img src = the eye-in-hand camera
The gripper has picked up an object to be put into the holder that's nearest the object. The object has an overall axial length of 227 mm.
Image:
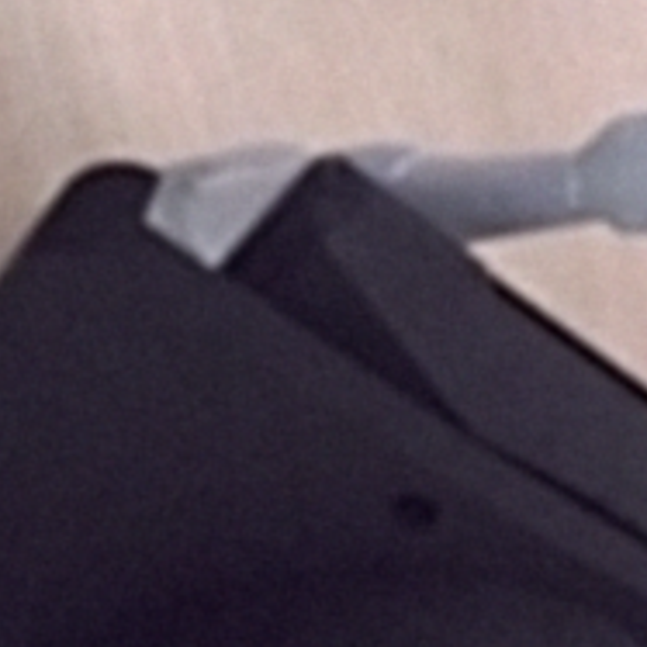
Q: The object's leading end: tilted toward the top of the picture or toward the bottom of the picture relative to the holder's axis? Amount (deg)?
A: 0°

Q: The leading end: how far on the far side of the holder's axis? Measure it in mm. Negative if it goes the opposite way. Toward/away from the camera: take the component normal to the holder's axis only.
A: -2.6

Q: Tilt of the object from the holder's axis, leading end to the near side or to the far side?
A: far side

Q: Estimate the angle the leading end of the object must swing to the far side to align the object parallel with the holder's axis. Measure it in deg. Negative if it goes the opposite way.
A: -6

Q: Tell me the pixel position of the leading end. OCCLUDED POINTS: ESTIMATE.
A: [227, 219]

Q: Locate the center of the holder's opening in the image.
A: [232, 219]

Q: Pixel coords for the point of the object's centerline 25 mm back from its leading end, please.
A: [247, 217]

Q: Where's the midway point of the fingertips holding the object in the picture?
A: [370, 227]

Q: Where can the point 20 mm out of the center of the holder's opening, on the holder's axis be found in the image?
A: [255, 216]

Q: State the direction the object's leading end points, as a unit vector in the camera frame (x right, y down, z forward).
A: [-0.29, 0.13, 0.95]

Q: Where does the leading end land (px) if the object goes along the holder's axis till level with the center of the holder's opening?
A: [224, 219]
